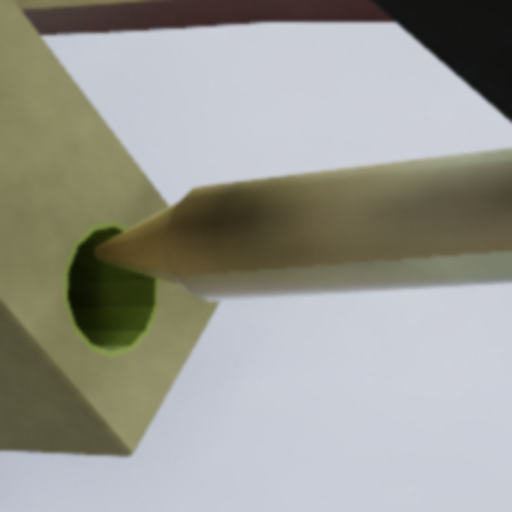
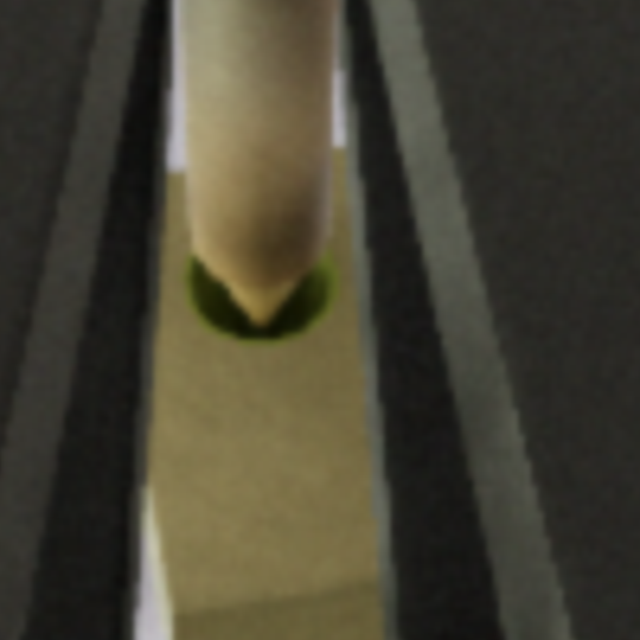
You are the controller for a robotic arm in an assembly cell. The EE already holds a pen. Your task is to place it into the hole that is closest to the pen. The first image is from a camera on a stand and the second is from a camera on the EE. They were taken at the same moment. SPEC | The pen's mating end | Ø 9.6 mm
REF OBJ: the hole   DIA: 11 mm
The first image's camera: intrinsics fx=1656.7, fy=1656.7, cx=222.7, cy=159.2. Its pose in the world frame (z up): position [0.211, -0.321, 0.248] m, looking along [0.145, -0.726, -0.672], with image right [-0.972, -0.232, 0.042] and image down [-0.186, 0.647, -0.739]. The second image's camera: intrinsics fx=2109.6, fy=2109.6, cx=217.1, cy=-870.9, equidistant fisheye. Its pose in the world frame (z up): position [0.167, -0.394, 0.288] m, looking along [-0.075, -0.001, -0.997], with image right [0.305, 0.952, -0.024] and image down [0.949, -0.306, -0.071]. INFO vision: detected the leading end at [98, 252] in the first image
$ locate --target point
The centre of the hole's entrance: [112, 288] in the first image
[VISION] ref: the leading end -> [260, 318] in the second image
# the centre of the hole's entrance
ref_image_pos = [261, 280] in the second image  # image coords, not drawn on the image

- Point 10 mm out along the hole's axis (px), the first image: [195, 284]
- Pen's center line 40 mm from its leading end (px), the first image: [484, 217]
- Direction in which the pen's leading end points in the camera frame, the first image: [-0.74, 0.10, 0.67]
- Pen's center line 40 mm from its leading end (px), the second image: [257, 11]
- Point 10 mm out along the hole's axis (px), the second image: [260, 212]
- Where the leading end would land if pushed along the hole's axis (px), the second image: [260, 323]
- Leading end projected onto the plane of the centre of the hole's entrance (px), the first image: [93, 253]

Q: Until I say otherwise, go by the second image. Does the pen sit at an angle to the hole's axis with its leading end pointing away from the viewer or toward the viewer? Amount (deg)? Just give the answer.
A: Away, 1°

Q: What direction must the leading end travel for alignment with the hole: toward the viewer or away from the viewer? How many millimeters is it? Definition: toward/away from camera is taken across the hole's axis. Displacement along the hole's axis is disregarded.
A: Away, 4 mm

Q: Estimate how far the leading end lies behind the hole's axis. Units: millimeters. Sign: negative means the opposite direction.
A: -4

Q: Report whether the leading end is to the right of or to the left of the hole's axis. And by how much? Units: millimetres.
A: 0 mm

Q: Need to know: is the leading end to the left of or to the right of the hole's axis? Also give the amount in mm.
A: 0 mm
